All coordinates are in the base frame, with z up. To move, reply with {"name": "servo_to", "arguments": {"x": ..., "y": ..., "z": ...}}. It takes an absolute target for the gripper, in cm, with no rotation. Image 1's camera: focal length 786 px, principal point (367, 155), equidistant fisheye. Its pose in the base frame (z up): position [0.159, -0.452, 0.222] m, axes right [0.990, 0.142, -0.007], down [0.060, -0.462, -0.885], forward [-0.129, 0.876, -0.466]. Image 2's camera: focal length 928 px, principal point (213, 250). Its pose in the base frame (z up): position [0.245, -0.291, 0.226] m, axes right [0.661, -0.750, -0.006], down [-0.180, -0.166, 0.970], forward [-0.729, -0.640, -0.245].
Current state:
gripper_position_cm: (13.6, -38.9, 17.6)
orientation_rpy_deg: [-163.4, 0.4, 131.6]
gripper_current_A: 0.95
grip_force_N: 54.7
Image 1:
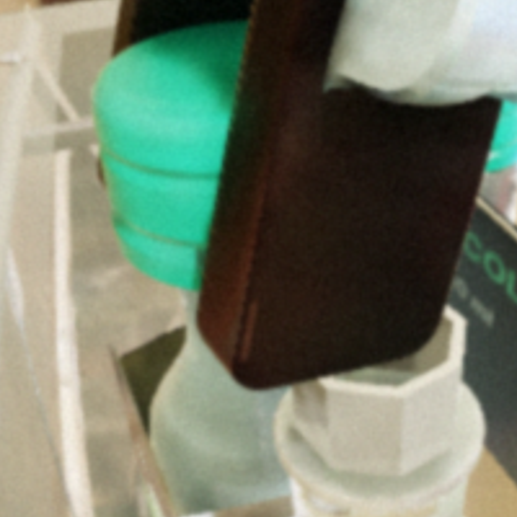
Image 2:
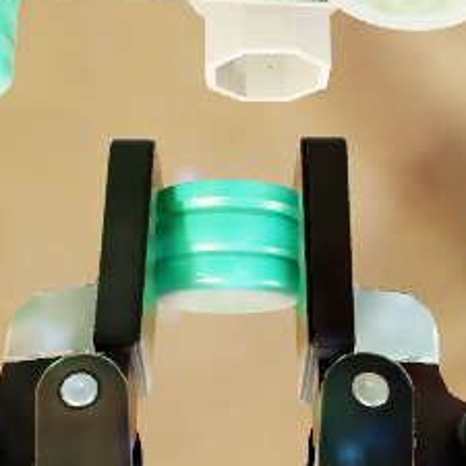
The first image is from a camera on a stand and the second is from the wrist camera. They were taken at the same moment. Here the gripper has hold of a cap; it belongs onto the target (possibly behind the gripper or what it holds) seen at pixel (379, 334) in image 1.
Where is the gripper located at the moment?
(13.6, -38.9, 17.6)
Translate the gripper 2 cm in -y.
{"name": "servo_to", "arguments": {"x": 13.6, "y": -40.9, "z": 17.6}}
